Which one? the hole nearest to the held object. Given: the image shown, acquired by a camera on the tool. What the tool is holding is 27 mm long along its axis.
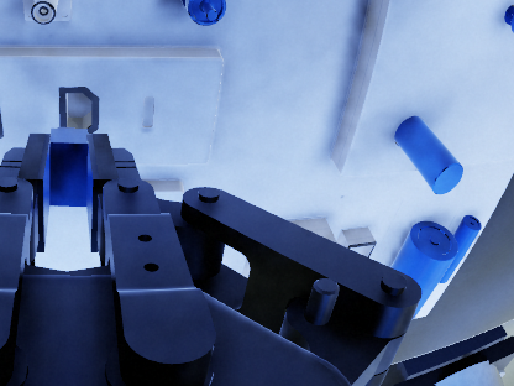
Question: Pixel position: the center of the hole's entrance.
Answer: (78, 113)
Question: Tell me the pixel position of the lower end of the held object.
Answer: (68, 149)
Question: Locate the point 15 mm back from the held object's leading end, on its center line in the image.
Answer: (68, 163)
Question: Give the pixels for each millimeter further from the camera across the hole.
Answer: 2.2
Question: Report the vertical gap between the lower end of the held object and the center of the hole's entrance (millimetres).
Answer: 20 mm
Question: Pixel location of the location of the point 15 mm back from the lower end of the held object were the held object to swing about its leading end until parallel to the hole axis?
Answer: (65, 176)
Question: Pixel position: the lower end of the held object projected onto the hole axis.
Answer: (76, 143)
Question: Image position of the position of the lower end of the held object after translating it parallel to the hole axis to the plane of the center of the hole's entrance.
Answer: (70, 119)
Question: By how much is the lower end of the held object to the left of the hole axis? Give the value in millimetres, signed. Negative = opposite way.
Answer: 3
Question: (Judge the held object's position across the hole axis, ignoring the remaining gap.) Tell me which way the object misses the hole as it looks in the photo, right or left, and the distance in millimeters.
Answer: Left, 3 millimeters
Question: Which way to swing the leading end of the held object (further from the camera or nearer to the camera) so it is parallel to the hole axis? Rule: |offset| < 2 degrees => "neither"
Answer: Nearer
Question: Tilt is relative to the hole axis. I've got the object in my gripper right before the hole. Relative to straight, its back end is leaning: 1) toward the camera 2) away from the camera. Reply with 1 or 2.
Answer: 1
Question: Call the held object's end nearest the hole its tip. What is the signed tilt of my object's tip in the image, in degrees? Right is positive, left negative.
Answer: -1.8°
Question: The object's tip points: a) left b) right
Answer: a
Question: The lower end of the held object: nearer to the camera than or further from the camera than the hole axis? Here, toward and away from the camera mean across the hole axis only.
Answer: Further
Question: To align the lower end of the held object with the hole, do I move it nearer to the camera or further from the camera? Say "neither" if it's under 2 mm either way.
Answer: Nearer
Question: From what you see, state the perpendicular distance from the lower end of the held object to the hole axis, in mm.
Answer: 4 mm
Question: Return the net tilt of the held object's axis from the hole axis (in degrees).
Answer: 19.6 degrees
